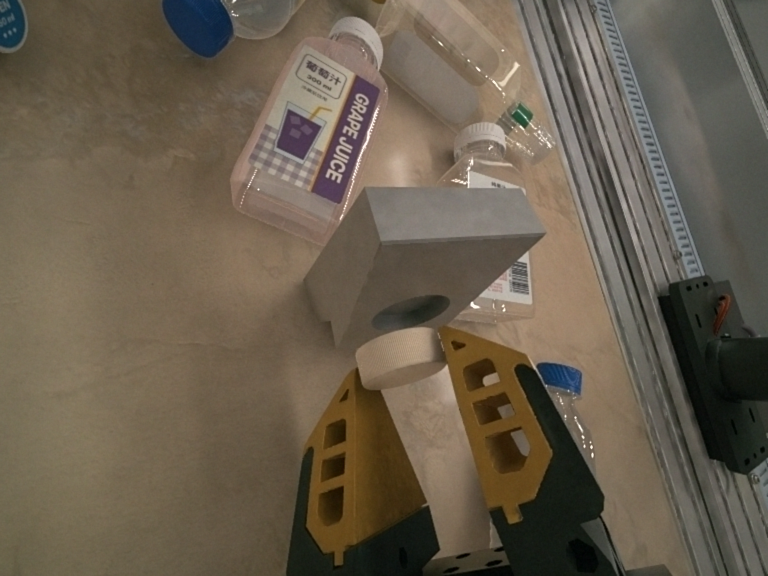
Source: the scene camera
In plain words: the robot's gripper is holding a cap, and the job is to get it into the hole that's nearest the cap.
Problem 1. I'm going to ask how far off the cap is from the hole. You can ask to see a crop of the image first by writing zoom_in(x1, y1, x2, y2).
zoom_in(250, 230, 460, 440)
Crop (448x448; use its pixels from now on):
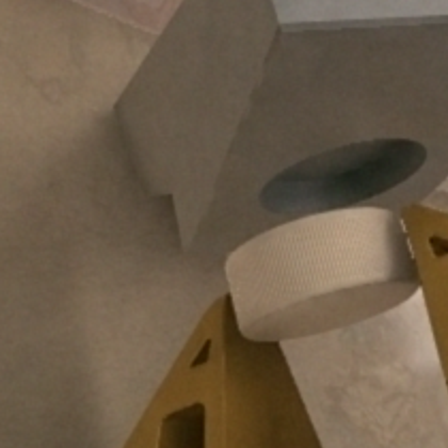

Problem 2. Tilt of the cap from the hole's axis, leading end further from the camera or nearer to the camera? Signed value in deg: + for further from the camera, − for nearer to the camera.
2

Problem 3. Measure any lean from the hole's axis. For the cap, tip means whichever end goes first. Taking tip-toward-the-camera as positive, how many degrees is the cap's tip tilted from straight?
-2 degrees

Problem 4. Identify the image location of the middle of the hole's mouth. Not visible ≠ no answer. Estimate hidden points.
(343, 179)

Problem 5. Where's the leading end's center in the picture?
(313, 246)

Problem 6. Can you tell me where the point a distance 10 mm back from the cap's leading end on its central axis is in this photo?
(327, 295)

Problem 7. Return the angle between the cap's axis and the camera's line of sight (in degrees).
73

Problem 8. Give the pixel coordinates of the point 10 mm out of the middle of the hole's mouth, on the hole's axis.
(357, 224)

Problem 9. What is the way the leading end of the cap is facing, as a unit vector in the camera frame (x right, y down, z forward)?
[-0.24, -0.85, 0.47]

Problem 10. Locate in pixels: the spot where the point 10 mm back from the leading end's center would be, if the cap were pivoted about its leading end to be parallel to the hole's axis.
(327, 295)

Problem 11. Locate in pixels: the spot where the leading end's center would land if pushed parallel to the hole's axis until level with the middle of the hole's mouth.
(298, 189)
